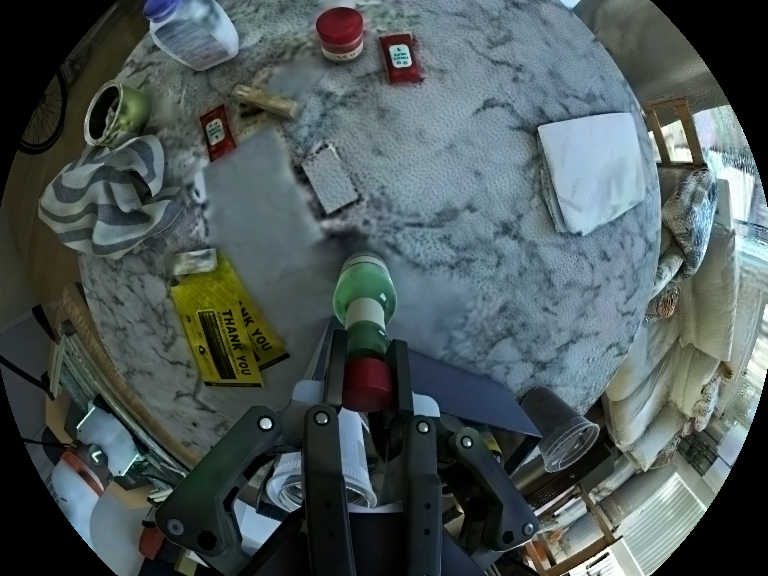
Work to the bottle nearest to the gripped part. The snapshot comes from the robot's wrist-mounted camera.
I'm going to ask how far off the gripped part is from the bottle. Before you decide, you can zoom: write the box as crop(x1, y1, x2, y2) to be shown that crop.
crop(310, 320, 410, 420)
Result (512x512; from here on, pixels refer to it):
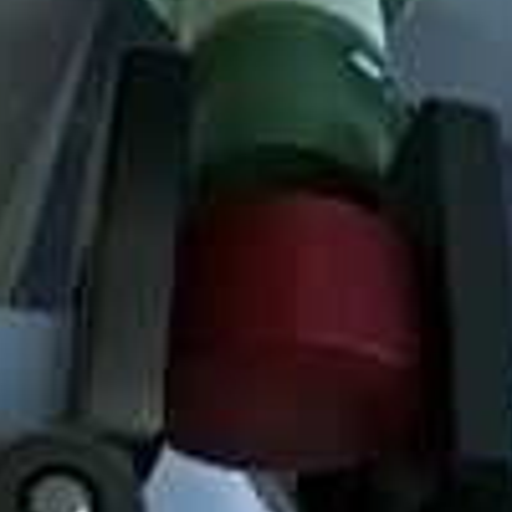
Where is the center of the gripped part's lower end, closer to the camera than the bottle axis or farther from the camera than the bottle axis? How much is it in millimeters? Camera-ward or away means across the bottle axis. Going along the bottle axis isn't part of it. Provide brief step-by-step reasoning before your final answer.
Leading end at (280,271), bottle at (282,225)
Gap along the axis ≈ 6.9 mm
Pushed straight on, it lands at (279,228)
Its miss has a component of 3.1 px farther from the camera
Scale that way ≈ 8.91 px/mm
Offset = 3.1 / 8.91 = 0.3 mm
=> Farther, 0.3 mm
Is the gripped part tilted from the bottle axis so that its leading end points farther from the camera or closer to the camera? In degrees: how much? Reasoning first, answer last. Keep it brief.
If it were straight, the gripped part would be seen about 36° from end-on
It's seen about 55° from end-on
Its rear end leans 55 - 36 = 19° farther from the camera, so its leading end points closer to the camera
=> Closer, 19 degrees
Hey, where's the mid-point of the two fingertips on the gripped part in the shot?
(289,135)
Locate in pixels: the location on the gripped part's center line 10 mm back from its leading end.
(281,367)
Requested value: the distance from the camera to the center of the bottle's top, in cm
12.9 cm
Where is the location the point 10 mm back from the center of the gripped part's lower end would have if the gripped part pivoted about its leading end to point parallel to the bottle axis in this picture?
(281,341)
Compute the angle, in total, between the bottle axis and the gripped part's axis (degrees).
19 degrees
